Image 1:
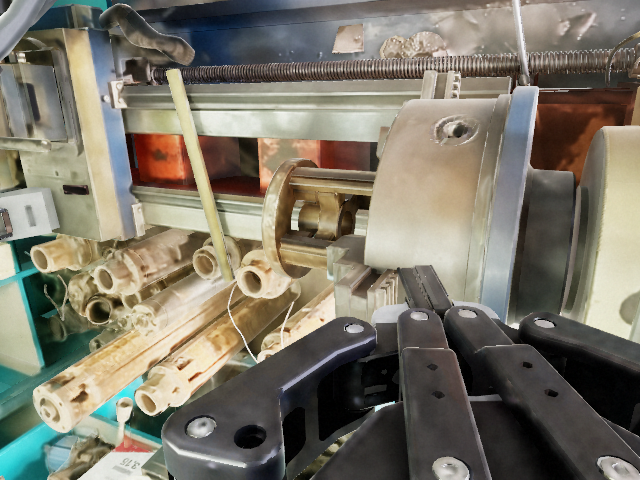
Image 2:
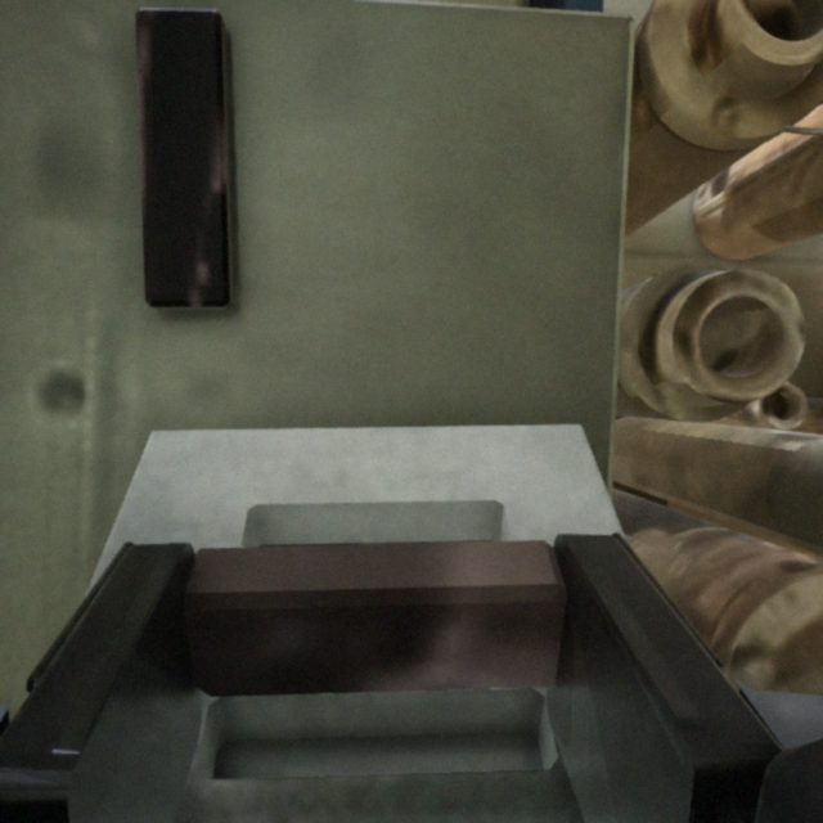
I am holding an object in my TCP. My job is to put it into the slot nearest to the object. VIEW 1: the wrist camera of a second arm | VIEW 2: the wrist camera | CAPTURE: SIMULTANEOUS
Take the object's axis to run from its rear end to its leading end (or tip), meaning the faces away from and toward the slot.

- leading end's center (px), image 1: [6, 221]
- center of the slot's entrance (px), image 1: [6, 219]
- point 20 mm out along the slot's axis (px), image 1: [6, 222]
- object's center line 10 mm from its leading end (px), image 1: [7, 222]
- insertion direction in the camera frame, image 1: [-0.54, -0.22, 0.81]
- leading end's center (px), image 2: [380, 666]
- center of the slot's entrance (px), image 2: [378, 731]
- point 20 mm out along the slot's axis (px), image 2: [376, 609]
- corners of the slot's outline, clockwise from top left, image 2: [210, 697], [543, 687], [560, 768], [193, 780]
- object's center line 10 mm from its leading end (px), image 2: [378, 597]
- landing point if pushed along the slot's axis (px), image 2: [381, 728]
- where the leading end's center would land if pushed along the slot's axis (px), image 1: [6, 220]

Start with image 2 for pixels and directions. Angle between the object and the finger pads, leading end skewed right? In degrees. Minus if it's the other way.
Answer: +1.8

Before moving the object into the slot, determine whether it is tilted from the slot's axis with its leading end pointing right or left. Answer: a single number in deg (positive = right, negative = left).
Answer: +0.4

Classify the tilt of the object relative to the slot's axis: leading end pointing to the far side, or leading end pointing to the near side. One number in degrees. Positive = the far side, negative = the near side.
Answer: -3.0

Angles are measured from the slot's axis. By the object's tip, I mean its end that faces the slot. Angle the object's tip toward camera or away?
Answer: away

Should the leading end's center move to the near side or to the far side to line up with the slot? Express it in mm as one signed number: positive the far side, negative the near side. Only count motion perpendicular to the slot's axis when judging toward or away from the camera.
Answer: 0

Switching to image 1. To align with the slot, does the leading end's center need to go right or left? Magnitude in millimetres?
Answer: 0 mm

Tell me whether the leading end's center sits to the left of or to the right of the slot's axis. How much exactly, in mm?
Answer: 0 mm
